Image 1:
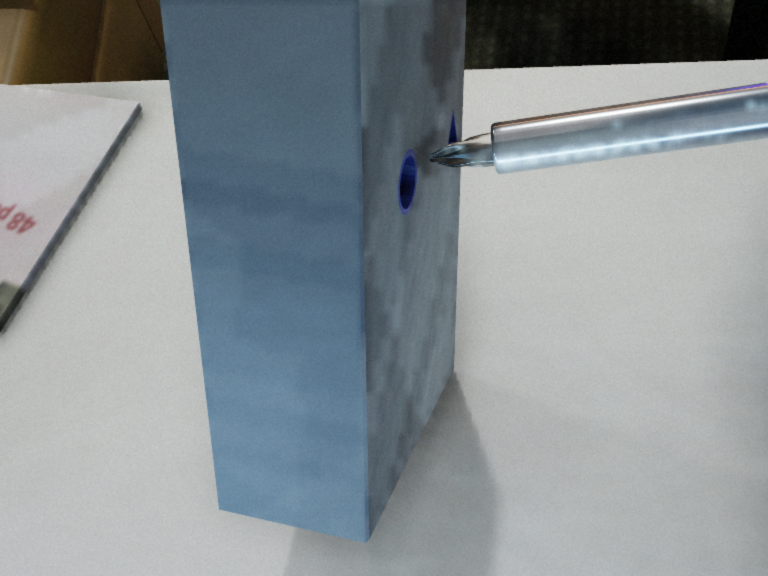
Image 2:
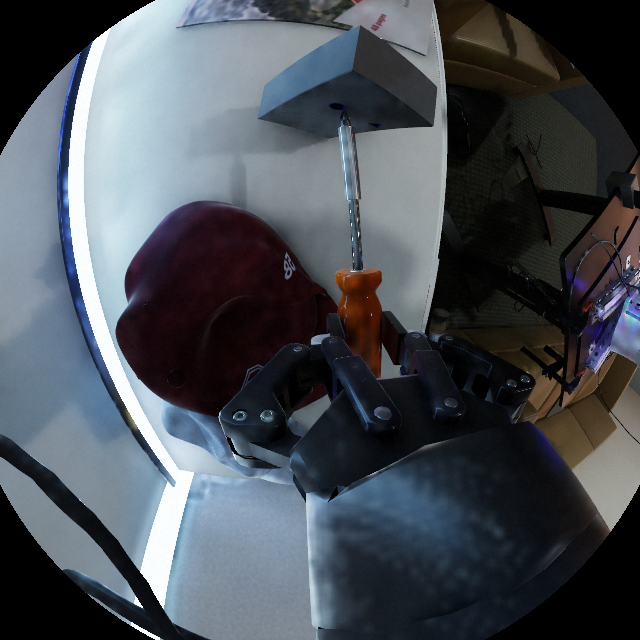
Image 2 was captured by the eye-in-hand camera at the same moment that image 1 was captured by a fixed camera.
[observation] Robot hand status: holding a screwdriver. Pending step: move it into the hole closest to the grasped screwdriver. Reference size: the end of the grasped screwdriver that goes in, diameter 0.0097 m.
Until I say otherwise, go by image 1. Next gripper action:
Tilt the screwdriver's back end 12.8 deg down in the image and 5.4 deg towards the camera, pivoting on its leading end. Shift the screwdriver 4.9 mm down in the image. Then push it straight in.
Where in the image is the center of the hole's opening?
(407, 182)
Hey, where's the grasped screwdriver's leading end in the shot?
(430, 158)
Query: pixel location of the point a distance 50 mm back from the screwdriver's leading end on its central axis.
(707, 119)
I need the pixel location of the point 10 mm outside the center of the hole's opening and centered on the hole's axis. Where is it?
(458, 187)
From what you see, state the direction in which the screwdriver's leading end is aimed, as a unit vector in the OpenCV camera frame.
[-0.97, 0.10, 0.22]
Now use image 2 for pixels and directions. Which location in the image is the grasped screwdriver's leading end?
(344, 111)
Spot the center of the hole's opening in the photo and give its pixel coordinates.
(337, 106)
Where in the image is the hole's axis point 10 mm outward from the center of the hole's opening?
(335, 119)
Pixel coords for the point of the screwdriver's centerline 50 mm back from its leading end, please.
(352, 184)
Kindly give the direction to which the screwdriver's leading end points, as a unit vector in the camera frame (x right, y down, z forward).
[-0.09, -0.92, -0.37]
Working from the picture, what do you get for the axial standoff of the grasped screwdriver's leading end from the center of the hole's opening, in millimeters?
3.8 mm
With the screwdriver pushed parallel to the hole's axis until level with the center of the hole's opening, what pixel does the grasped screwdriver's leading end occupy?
(344, 106)
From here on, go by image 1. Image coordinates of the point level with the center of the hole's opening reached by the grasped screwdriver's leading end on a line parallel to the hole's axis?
(410, 156)
